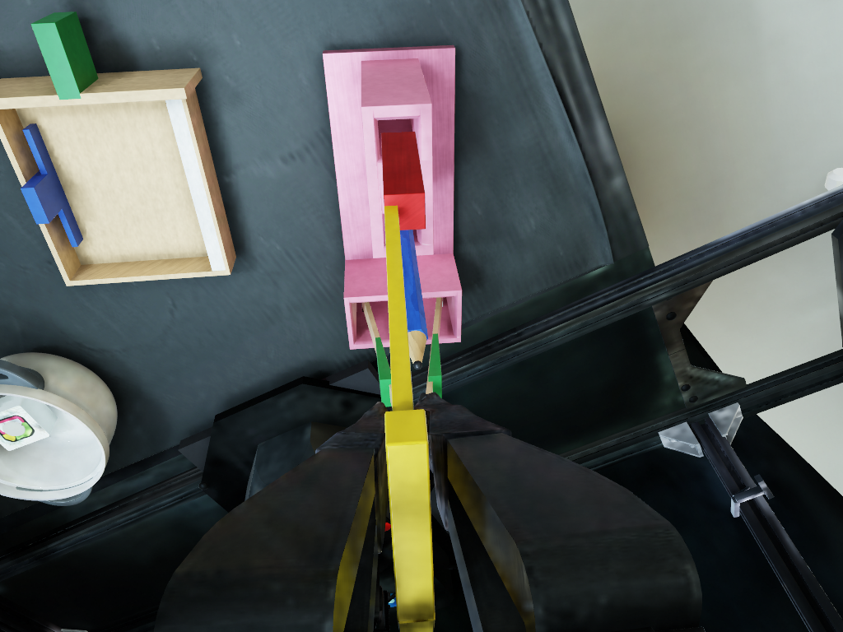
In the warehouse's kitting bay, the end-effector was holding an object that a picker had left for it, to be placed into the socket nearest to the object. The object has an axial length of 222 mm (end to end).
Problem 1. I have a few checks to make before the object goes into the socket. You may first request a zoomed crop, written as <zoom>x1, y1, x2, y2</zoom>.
<zoom>290, 50, 440, 200</zoom>
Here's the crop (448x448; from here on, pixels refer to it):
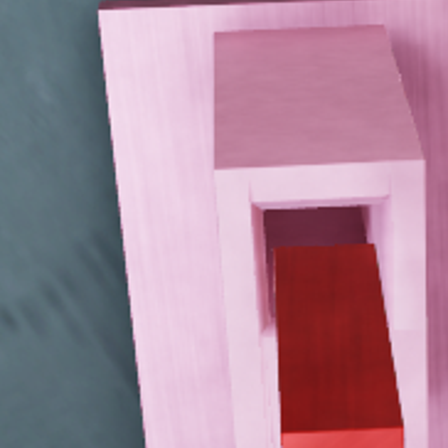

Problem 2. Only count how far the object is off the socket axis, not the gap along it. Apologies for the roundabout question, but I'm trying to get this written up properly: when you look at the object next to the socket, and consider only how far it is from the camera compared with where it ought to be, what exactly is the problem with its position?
It's too close to the camera

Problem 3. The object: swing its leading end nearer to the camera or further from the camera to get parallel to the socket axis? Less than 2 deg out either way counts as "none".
none

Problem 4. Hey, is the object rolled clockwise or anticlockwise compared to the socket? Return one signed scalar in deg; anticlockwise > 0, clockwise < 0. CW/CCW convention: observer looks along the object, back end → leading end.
0

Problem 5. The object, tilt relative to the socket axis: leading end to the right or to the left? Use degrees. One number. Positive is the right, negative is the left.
1

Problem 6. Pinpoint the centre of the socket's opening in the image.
(324, 268)

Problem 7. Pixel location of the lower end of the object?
(326, 293)

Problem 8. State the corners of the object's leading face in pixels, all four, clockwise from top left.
(272, 246), (375, 242), (377, 339), (278, 343)

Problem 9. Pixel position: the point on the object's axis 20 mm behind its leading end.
(331, 349)

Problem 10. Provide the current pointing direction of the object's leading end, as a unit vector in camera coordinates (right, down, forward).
[-0.07, -0.61, 0.79]

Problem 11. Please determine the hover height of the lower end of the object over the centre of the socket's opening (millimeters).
32.4 mm

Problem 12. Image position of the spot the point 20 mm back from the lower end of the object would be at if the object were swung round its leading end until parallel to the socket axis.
(333, 346)

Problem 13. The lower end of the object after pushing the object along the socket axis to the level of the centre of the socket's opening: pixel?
(316, 220)

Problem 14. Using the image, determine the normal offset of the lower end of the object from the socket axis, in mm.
8.1 mm
